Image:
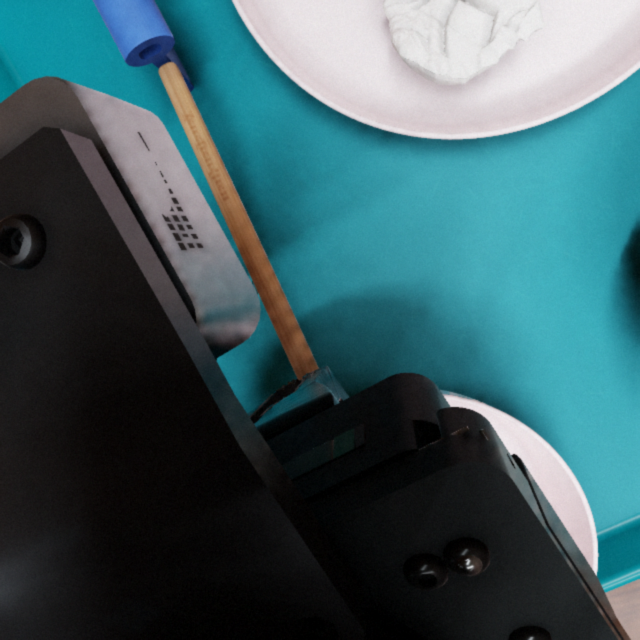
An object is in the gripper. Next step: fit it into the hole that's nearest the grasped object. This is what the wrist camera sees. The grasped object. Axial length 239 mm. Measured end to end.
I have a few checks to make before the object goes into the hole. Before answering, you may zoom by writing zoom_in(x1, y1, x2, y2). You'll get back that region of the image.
zoom_in(110, 30, 220, 140)
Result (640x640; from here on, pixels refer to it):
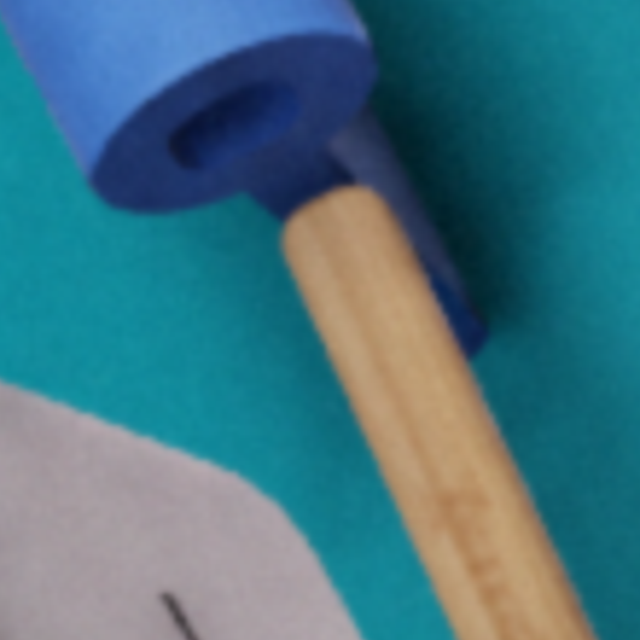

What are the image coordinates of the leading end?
[335, 223]

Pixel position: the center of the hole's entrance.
[236, 125]

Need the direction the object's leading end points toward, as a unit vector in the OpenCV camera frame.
[-0.42, -0.88, 0.24]

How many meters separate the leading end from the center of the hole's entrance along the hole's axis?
0.003 m

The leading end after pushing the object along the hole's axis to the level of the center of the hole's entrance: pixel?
[308, 171]

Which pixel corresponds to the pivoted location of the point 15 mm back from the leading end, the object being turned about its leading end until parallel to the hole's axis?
[455, 450]

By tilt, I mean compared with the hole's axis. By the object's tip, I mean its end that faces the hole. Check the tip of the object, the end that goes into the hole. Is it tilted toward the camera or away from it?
Away from it

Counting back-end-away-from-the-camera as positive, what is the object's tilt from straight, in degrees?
-18 degrees

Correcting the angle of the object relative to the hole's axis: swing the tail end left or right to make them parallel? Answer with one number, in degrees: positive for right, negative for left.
+3

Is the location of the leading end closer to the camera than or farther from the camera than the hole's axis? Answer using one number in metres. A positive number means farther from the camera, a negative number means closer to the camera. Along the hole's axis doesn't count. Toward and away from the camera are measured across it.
+0.010

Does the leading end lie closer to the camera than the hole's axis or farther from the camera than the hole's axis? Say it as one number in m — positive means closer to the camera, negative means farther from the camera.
-0.010
